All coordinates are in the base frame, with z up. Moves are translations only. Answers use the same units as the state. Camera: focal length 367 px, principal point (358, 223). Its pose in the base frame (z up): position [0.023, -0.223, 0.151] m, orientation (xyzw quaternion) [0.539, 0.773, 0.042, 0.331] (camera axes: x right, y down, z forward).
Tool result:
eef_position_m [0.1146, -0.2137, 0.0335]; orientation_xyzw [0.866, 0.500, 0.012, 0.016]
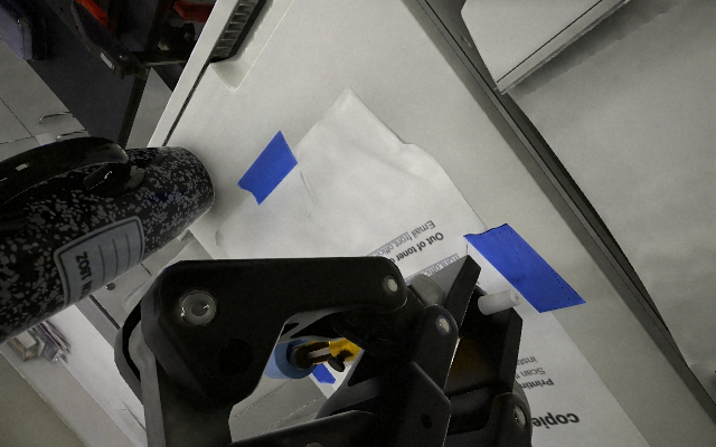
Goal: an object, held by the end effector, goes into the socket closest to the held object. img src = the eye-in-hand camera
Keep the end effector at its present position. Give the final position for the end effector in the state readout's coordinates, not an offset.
[0.1146, -0.2137, 0.0335]
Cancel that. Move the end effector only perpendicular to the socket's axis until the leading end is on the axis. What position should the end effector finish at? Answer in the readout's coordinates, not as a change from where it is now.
[0.1125, -0.2162, 0.0317]
